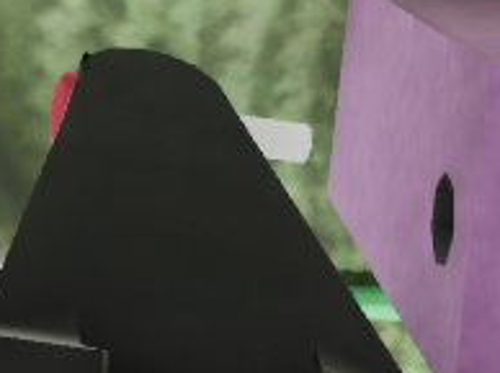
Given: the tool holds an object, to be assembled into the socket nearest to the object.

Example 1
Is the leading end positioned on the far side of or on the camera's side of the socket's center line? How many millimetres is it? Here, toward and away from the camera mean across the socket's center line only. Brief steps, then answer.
Leading end at (306,145), socket at (442,219)
Gap along the axis ≈ 8.1 mm
Pushed straight in, it lands at (437,157)
Its miss has a component of 8.6 px away from the camera
Scale that way ≈ 4.12 px/mm
Offset = 8.6 / 4.12 = 2.1 mm
Answer: Far side, 2.1 mm
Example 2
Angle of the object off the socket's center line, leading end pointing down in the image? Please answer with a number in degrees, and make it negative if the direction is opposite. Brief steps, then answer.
Leading end at (306,145)
10 mm back along its center line: (147,123)
If it were straight, that would be at (141,130)
The difference has a component of 7.5 px up in the image
At about 17.16 px/mm, that's 7.5 / 17.16 = 0.4 mm
Its tail end leans asin(0.4 / 10) = 2° that way, so its leading end points down in the image
Answer: 2
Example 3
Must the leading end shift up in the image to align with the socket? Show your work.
Leading end at (306,145), socket at (442,219)
Gap along the axis ≈ 8.1 mm
Pushed straight in, it lands at (437,157)
Its miss has a component of 61.2 px up in the image
Scale that way ≈ 17.01 px/mm
Offset = 61.2 / 17.01 = 3.6 mm
Answer: No
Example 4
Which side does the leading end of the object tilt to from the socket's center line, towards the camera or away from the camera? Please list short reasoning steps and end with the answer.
If it were straight, the object would be seen about 81° from end-on
It's seen about 70° from end-on
Its tail end leans 81 - 70 = 11° towards the camera, so its leading end points away from the camera
Answer: Away
